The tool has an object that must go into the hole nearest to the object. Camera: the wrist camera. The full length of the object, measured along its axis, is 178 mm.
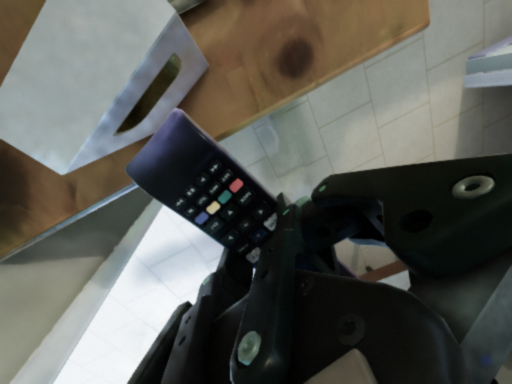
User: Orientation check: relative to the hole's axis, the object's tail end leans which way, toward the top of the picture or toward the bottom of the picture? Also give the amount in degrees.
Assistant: 2° down

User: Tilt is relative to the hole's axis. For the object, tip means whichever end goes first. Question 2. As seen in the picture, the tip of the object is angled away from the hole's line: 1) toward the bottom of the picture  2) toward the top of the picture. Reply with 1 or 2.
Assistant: 2

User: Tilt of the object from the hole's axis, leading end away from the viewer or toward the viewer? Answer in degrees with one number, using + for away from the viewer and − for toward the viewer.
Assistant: -1

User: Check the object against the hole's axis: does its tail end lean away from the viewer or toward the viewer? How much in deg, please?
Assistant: 1° away

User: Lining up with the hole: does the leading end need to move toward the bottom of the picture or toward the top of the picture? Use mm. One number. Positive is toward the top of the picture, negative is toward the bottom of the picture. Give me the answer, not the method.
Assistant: 15.5

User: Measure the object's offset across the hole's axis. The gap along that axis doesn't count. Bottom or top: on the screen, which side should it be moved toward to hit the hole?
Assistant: top
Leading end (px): [151, 136]
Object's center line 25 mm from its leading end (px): [190, 168]
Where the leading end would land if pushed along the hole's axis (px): [130, 120]
